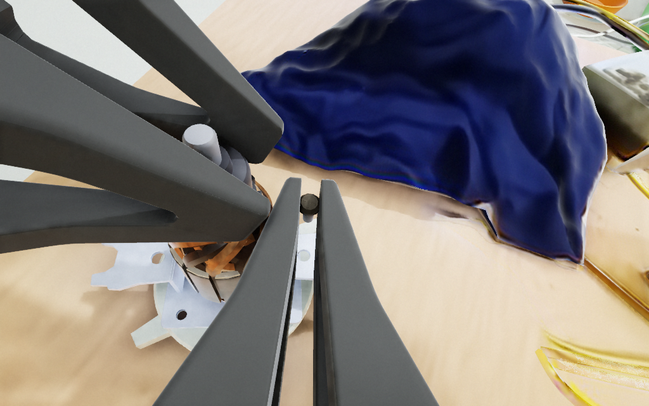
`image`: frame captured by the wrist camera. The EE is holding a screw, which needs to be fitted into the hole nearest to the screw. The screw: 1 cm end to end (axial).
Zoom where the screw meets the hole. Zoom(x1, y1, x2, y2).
zoom(240, 160, 360, 280)
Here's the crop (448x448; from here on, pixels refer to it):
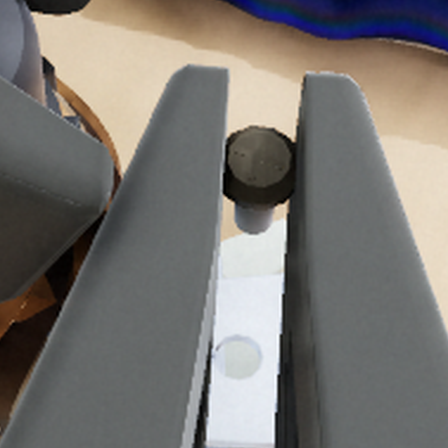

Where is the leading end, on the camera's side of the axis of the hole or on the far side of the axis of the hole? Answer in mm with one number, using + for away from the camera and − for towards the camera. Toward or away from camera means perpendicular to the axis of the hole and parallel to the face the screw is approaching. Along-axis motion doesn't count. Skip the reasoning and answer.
-1.7

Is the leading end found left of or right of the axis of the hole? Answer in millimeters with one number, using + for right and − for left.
-0.4

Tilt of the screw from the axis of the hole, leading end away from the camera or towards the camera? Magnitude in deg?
7° away

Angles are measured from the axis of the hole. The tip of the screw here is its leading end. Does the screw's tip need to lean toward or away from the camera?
It needs to lean toward the camera.

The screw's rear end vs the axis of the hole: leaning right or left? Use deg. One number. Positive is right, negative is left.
-1

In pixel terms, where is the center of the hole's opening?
(237, 356)

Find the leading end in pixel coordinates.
(253, 219)

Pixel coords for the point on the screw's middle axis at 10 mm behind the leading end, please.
(259, 157)

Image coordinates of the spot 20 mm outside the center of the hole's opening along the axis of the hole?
(253, 248)

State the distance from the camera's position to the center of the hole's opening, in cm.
11.5 cm

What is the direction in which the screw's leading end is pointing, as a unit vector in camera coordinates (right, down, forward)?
[-0.08, 0.43, 0.90]

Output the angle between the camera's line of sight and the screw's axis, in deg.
23

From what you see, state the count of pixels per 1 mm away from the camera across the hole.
10.5

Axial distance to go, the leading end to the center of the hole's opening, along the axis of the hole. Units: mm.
27.3 mm

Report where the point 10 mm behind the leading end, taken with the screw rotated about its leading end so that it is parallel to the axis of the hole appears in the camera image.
(264, 141)

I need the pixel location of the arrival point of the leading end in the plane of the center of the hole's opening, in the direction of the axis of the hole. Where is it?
(231, 373)

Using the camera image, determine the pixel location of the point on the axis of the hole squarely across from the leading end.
(261, 199)
